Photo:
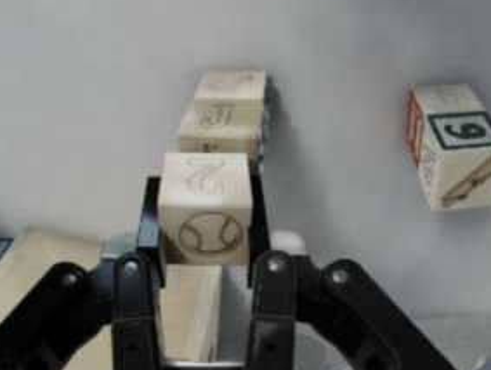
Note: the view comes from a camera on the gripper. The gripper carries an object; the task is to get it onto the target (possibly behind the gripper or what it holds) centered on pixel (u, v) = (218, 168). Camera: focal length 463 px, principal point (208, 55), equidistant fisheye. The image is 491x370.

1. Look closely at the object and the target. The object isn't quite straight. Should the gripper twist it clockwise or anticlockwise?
anticlockwise
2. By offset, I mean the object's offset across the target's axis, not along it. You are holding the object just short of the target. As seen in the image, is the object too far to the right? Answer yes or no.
No
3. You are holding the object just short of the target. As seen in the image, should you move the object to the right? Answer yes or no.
Yes
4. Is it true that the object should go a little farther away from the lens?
No
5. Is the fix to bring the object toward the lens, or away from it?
Toward the lens, 5 mm.
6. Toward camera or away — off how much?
5 mm away from the camera.
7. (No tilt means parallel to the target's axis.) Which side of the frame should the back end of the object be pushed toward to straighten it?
Left
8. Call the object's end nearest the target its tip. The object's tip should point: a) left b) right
b
